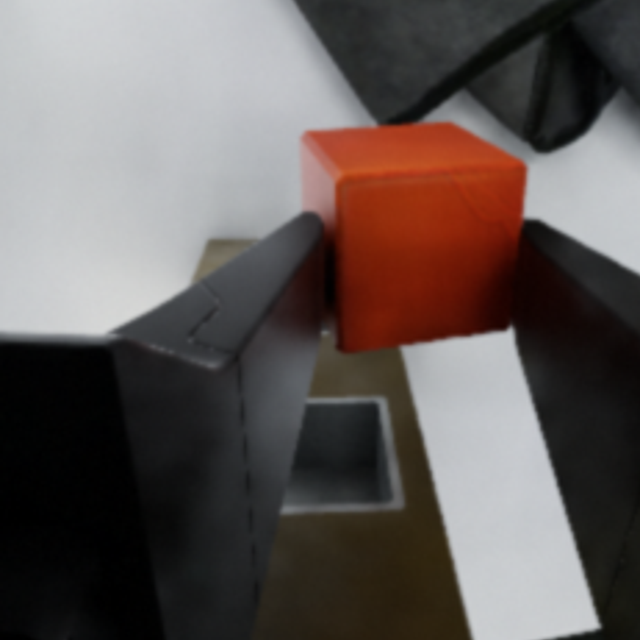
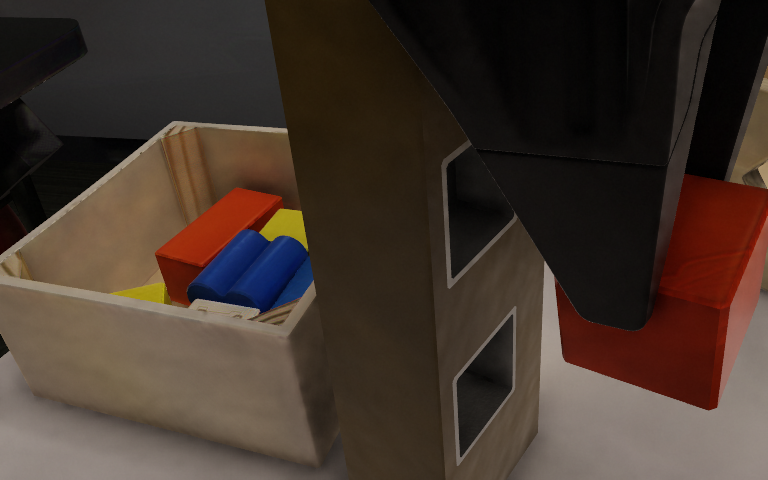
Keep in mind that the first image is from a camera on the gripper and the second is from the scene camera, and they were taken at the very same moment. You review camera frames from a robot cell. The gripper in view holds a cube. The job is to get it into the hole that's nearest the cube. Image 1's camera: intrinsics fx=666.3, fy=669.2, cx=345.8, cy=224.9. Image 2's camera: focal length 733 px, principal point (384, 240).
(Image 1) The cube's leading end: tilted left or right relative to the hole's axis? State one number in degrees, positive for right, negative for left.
0
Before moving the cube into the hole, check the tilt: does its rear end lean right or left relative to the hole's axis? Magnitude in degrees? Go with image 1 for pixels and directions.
0°
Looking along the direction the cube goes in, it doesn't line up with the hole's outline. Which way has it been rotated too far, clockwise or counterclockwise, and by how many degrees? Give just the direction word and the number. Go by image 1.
counterclockwise 12
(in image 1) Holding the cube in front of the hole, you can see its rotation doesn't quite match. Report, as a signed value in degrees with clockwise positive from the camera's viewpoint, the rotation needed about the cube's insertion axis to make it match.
+12 degrees
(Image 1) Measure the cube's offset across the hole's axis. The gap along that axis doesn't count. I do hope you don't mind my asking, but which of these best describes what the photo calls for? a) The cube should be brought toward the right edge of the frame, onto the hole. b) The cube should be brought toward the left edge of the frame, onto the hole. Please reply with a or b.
b
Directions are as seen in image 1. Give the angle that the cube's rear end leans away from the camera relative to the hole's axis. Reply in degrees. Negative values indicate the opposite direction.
-2
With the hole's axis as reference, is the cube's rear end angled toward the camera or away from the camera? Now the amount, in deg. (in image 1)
toward, 2°
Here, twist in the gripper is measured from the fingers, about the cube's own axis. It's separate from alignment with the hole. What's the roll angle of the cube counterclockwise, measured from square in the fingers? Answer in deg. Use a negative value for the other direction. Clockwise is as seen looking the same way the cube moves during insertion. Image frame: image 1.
17
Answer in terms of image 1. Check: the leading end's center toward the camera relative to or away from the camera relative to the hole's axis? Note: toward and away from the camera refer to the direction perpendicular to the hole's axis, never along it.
toward
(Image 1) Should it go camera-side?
No.
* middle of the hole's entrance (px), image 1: (305, 448)
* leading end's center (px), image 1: (400, 303)
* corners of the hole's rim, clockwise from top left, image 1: (233, 405), (378, 401), (394, 502), (214, 508)
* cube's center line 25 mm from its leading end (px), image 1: (404, 167)
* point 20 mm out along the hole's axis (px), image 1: (303, 359)
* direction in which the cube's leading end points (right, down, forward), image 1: [0.00, 0.93, 0.37]
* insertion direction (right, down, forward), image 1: [0.00, 0.94, 0.34]
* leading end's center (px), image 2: (586, 261)
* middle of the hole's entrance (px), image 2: (483, 193)
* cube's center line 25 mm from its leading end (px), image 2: (722, 296)
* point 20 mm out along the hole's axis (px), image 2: (563, 214)
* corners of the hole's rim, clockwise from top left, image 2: (446, 165), (515, 109), (514, 217), (451, 280)
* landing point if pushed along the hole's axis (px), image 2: (444, 220)
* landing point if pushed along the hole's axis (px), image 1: (394, 454)
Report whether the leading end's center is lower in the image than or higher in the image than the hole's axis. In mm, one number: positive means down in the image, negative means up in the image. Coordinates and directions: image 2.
8.0
